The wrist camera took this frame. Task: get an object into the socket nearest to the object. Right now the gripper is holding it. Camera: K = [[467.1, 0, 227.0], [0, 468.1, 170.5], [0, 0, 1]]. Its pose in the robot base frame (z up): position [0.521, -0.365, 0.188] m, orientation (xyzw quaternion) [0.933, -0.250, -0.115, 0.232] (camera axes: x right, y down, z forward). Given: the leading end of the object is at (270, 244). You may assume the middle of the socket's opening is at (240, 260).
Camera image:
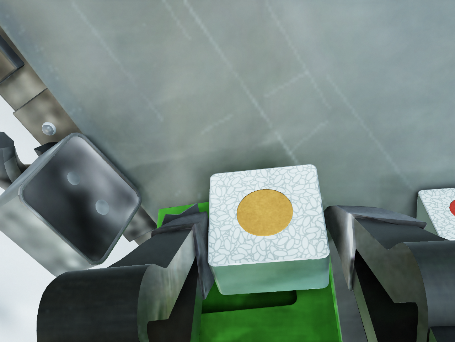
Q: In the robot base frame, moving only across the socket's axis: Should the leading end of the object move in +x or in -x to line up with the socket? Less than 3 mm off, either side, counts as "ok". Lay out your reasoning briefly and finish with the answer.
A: Move right ≈ -12.1 mm, along [0.94, -0.19, -0.29]
Move away from the camera ≈ 1.1 mm, along [-0.18, 0.44, -0.88]
x: -12.1 × 0.94 + 1.1 × -0.18 = -11.6 mm
=> -x
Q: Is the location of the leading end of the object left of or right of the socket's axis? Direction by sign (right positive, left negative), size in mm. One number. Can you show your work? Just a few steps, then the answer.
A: Leading end at (270, 244), socket at (240, 260)
Gap along the axis ≈ 4.2 mm
Pushed straight in, it lands at (272, 250)
Its miss has a component of 32.8 px right
Scale that way ≈ 2.72 px/mm
Offset = 32.8 / 2.72 = 12.1 mm
=> 12.1
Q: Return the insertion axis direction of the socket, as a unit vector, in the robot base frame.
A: [-0.29, -0.88, -0.38]
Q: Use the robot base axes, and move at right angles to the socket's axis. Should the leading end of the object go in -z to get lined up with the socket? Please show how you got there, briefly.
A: Move right ≈ -12.1 mm, along [0.94, -0.19, -0.29]
Move away from the camera ≈ 1.1 mm, along [-0.18, 0.44, -0.88]
z: -12.1 × -0.29 + 1.1 × -0.88 = 2.5 mm
=> no
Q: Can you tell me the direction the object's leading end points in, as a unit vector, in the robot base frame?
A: [-0.38, -0.85, -0.37]
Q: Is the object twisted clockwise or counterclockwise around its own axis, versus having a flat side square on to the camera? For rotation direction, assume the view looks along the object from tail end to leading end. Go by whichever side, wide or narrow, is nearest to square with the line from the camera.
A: clockwise
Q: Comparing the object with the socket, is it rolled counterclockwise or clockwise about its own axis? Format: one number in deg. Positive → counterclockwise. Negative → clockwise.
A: 0
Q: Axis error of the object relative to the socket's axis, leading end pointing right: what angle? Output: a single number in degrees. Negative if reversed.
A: -5
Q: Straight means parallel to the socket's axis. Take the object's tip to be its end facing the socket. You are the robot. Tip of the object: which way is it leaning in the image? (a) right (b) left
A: b
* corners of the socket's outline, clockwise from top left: (193, 223), (288, 210), (297, 304), (188, 315)
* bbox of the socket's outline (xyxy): [188, 210, 297, 315]
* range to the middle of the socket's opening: 17.5 cm
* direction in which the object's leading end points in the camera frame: [0.15, 0.63, 0.76]
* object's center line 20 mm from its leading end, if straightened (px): (259, 214)
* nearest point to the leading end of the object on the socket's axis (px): (238, 255)
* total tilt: 5 degrees
